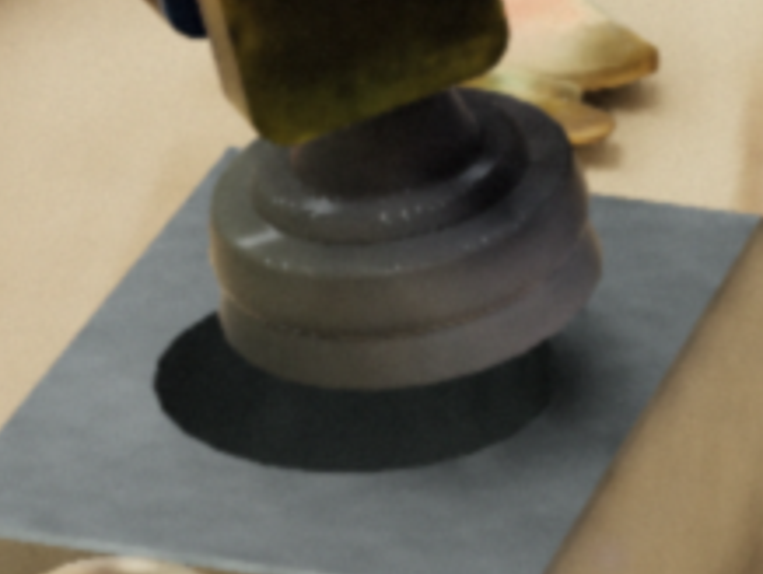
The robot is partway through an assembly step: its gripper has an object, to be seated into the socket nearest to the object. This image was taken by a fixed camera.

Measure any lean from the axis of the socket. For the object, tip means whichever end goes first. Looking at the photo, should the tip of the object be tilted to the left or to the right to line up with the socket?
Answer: To the left.
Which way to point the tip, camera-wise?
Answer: Toward the camera.
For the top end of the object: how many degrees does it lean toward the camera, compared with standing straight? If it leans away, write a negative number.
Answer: +4°
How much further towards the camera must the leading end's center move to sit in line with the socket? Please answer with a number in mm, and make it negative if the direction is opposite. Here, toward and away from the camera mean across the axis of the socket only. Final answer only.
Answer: 1.2
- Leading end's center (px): [411, 284]
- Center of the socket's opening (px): [357, 374]
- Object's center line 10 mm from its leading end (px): [391, 177]
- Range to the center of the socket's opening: 48.2 cm
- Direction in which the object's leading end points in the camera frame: [0.11, 0.84, 0.53]
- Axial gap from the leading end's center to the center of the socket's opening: 7.4 mm
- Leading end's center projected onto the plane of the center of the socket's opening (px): [413, 365]
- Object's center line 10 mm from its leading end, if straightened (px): [408, 171]
